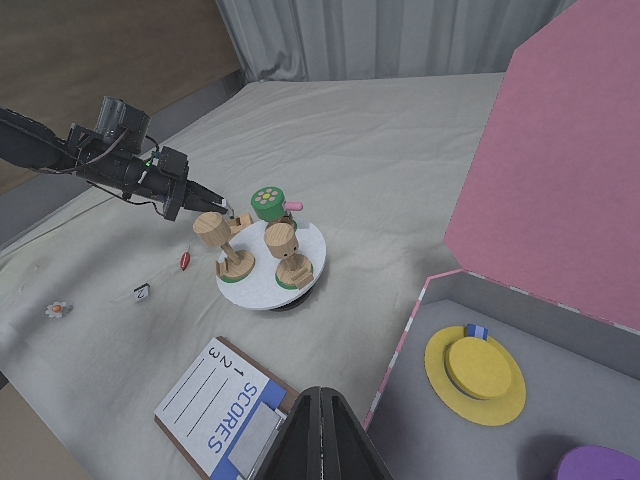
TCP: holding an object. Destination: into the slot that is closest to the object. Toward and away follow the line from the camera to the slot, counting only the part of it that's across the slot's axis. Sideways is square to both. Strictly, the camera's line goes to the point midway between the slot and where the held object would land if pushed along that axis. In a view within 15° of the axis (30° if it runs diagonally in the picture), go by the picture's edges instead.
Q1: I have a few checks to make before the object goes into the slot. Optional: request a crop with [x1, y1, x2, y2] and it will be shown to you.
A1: [190, 170, 290, 270]
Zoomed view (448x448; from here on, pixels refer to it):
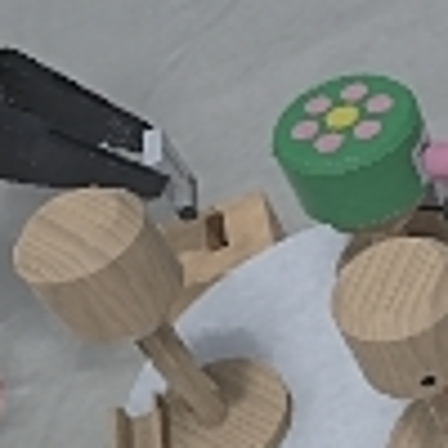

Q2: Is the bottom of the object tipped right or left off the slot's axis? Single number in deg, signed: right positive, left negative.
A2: 3

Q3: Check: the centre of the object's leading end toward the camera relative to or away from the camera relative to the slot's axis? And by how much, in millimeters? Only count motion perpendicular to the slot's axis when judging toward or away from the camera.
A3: Can't tell exactly from this view: probably between 13.0 mm toward and 2.0 mm away. A closer look or another angle would help.

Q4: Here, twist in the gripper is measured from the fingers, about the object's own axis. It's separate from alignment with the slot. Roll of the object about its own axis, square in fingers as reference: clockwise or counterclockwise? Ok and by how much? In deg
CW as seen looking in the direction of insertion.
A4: Unclear from this view: somewhere between 22 degrees clockwise and 10 degrees counterclockwise. I'd look again from closer, or from another side.

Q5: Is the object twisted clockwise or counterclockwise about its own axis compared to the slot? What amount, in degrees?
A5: Can't tell exactly from this view: probably between 15 degrees clockwise and 16 degrees counterclockwise. I'd look again from closer, or from another side.
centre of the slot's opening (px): [215, 231]
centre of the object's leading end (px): [191, 203]
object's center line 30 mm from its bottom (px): [158, 154]
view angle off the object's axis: 56 degrees

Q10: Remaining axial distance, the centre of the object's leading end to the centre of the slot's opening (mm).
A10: Unclear at this size: probably 0 to 48 mm. A closer look would help.
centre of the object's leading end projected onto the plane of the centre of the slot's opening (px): [211, 237]
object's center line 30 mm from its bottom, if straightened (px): [161, 154]
